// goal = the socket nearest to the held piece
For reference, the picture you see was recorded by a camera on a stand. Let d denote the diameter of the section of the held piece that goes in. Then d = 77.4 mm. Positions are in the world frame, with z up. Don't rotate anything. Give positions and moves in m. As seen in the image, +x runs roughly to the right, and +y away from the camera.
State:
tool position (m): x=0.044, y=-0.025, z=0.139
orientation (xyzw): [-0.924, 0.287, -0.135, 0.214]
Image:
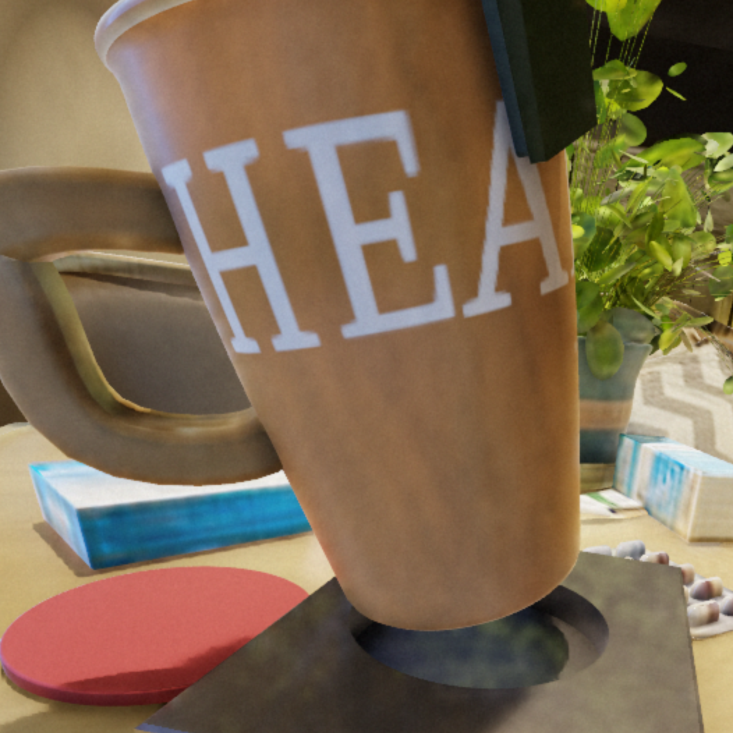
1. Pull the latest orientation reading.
[-0.924, 0.287, -0.135, 0.214]

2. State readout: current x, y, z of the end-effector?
x=0.044, y=-0.025, z=0.139

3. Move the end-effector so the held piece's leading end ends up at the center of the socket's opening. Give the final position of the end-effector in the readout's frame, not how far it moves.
x=0.050, y=-0.042, z=0.129
